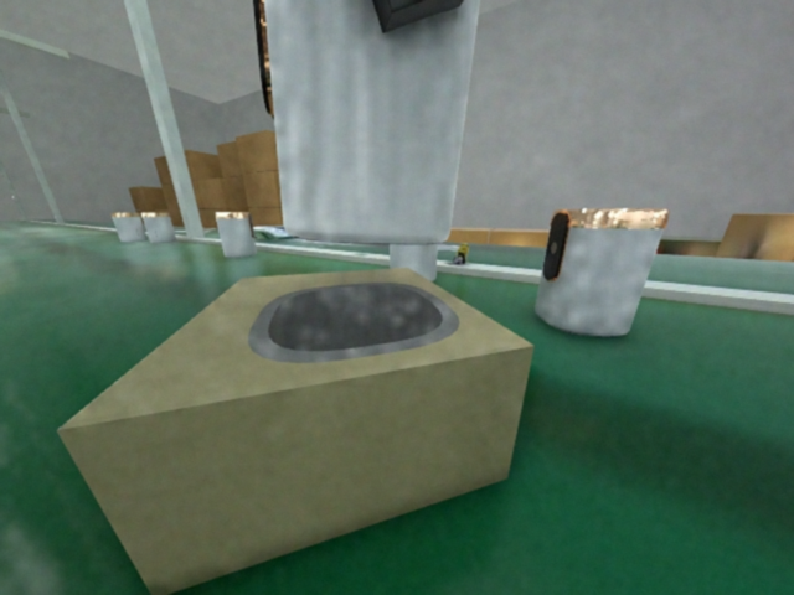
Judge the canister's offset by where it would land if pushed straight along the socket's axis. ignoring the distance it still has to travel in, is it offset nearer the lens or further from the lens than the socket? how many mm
further from the lens, 9.7 mm
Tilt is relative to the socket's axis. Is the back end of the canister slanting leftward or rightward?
It slants rightward.
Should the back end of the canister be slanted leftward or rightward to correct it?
It should be slanted leftward.
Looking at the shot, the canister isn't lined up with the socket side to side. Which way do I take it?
Left
